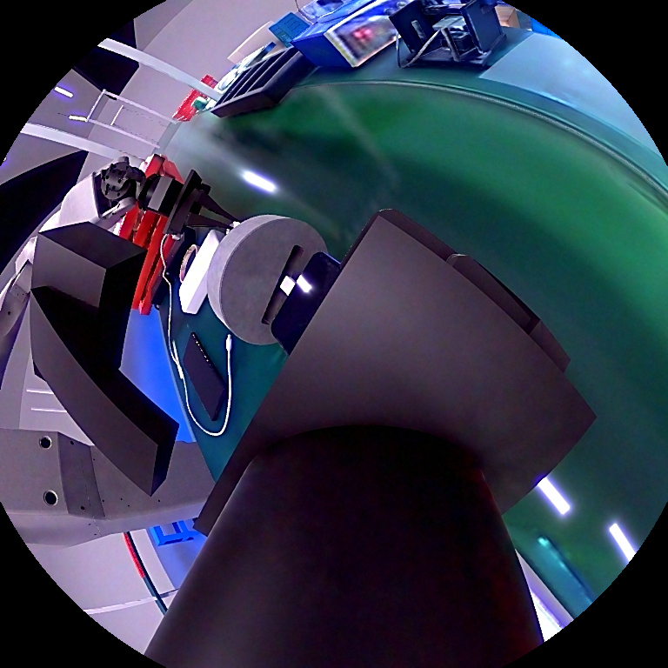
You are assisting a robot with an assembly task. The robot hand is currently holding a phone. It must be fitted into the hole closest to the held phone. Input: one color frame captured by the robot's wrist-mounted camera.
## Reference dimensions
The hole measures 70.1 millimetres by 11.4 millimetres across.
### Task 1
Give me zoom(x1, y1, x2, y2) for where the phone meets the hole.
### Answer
zoom(210, 200, 390, 380)
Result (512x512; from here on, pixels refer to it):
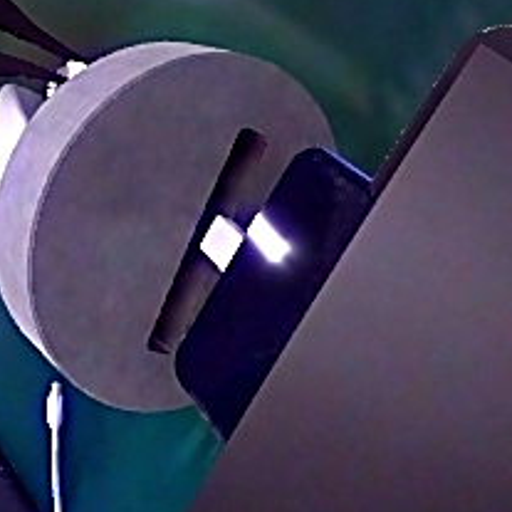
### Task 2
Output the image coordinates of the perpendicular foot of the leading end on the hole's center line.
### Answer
(210, 245)
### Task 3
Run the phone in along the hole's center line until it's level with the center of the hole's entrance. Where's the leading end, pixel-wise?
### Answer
(210, 230)
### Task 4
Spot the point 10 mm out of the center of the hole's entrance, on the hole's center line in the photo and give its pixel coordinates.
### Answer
(226, 254)
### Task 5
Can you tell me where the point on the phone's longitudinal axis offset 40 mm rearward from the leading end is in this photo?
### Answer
(287, 305)
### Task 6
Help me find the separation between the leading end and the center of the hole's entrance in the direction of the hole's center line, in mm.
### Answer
2.4 mm
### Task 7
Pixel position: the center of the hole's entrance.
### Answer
(205, 243)
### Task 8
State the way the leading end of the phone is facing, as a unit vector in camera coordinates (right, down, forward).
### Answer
[-0.58, -0.59, 0.57]
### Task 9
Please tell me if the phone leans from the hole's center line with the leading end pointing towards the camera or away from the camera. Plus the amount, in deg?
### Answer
away, 3 degrees
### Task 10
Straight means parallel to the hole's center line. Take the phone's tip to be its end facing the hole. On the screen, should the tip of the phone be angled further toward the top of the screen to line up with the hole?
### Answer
No
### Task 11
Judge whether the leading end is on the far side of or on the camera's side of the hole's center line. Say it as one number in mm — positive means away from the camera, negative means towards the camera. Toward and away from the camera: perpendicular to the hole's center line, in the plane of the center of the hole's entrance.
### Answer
-1.0
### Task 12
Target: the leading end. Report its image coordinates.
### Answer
(214, 232)
